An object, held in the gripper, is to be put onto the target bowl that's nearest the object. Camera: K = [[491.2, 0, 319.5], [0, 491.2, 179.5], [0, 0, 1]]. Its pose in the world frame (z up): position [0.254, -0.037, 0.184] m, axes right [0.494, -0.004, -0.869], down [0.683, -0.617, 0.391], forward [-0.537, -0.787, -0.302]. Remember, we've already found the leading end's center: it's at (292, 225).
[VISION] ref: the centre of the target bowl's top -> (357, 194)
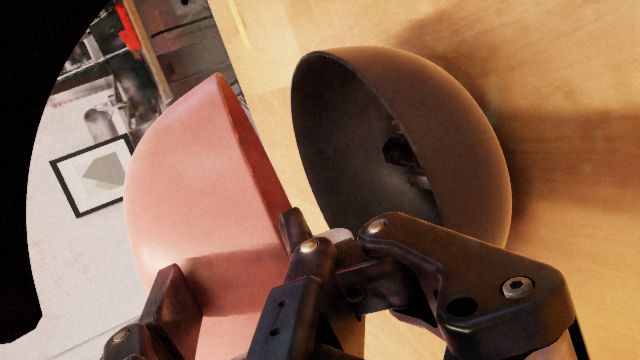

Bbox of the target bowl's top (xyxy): [290, 51, 455, 329]
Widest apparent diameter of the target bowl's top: 302 px
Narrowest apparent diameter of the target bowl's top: 112 px
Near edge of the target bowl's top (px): (423, 164)
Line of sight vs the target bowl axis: 69.2°
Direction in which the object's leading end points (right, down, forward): [0.91, -0.41, 0.03]
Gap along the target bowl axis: 47.2 mm
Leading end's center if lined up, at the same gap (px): (285, 228)
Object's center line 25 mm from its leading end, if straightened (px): (248, 246)
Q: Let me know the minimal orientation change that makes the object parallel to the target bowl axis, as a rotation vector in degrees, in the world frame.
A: [-13, 9, 0]
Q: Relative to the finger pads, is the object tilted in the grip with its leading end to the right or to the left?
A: Right
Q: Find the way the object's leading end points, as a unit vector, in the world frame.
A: [0.15, 0.23, -0.96]
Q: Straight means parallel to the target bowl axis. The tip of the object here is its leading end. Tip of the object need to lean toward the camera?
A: No
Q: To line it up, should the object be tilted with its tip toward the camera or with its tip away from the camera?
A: Tilt it 15.9° with its tip away from the camera.
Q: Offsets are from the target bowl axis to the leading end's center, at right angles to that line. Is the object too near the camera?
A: Yes
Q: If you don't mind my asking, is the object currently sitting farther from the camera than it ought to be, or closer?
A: closer
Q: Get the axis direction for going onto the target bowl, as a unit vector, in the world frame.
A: [0.00, 0.00, -1.00]
